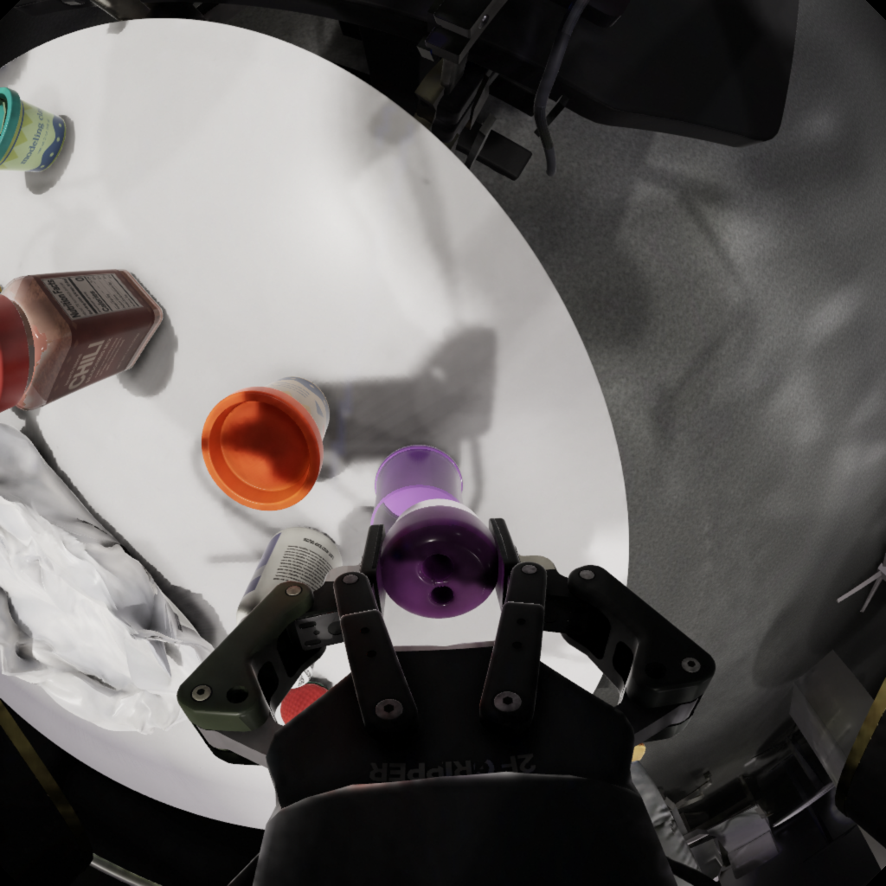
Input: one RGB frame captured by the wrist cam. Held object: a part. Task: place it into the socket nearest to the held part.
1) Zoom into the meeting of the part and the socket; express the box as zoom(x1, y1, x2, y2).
zoom(310, 410, 560, 660)
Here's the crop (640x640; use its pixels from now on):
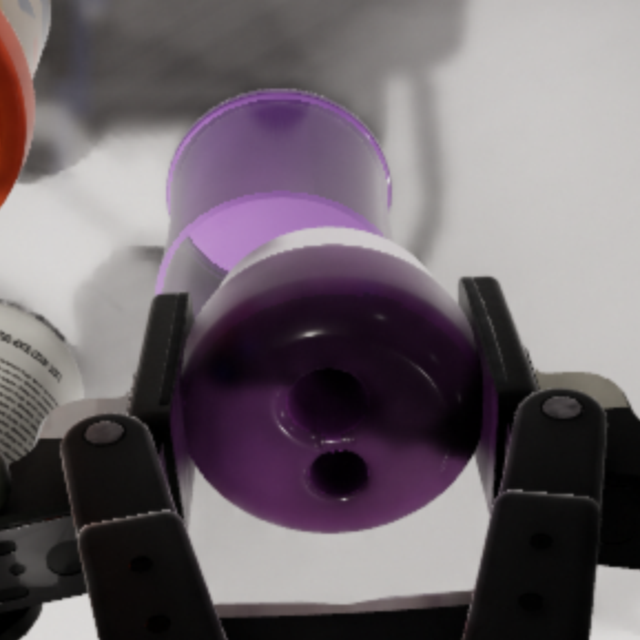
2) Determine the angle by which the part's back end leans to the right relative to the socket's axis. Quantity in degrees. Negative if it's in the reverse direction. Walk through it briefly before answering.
Leading end at (328, 335)
20 mm back along its center line: (332, 404)
If it were straight, that would be at (335, 410)
The difference has a component of 2.6 px to the left
At about 6.73 px/mm, that's 2.6 / 6.73 = 0.4 mm
Its back end leans asin(0.4 / 20) = 1° that way, so its leading end points to the right
Final answer: -1
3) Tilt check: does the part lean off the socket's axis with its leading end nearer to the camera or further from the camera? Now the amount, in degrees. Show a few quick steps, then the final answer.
If it were straight, the part would be seen about 35° from end-on
It's seen about 31° from end-on
Its back end leans 35 - 31 = 4° nearer to the camera, so its leading end points further from the camera
Final answer: 4° further
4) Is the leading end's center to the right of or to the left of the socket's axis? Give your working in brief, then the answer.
Leading end at (328, 335), socket at (281, 303)
Gap along the axis ≈ 10.1 mm
Pushed straight in, it lands at (325, 302)
Its miss has a component of 44.5 px to the right
Scale that way ≈ 5.8 px/mm
Offset = 44.5 / 5.8 = 7.7 mm
Final answer: right
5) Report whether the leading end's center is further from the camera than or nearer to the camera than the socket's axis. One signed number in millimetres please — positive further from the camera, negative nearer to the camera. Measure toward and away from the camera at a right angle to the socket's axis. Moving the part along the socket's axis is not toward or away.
0.4
